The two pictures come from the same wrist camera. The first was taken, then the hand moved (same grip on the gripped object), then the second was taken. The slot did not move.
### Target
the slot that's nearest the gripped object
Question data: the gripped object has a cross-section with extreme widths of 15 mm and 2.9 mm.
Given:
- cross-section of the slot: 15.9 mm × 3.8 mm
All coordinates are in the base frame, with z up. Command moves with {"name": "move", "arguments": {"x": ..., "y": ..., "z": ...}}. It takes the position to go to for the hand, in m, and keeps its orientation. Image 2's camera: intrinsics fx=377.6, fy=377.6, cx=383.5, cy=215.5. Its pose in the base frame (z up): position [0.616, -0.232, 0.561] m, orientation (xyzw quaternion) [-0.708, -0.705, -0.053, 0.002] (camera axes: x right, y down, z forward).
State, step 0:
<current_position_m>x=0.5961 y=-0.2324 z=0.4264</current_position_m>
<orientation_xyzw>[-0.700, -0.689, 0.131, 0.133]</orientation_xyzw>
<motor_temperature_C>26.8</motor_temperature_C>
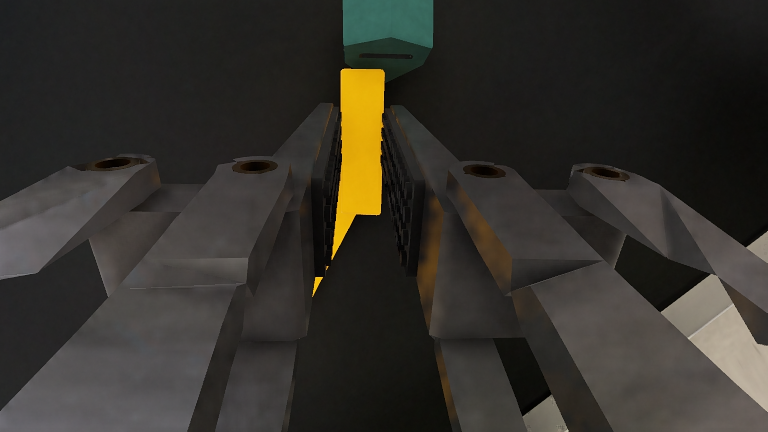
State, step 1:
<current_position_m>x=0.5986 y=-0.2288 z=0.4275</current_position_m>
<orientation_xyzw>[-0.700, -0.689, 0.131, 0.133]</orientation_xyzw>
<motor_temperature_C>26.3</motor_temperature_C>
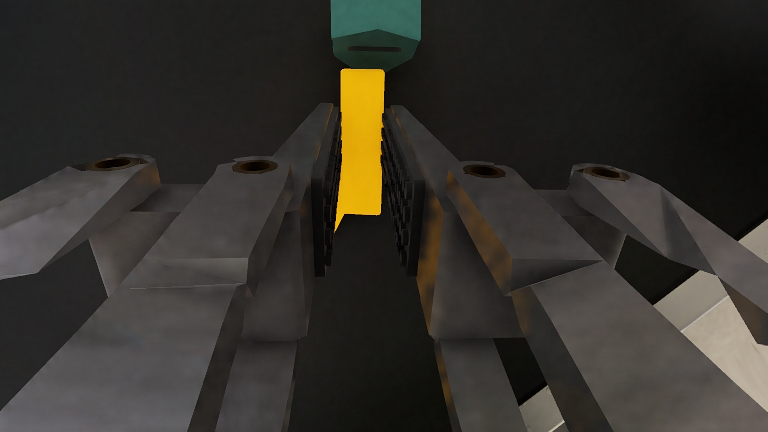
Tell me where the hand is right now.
x=0.5986 y=-0.2288 z=0.4275
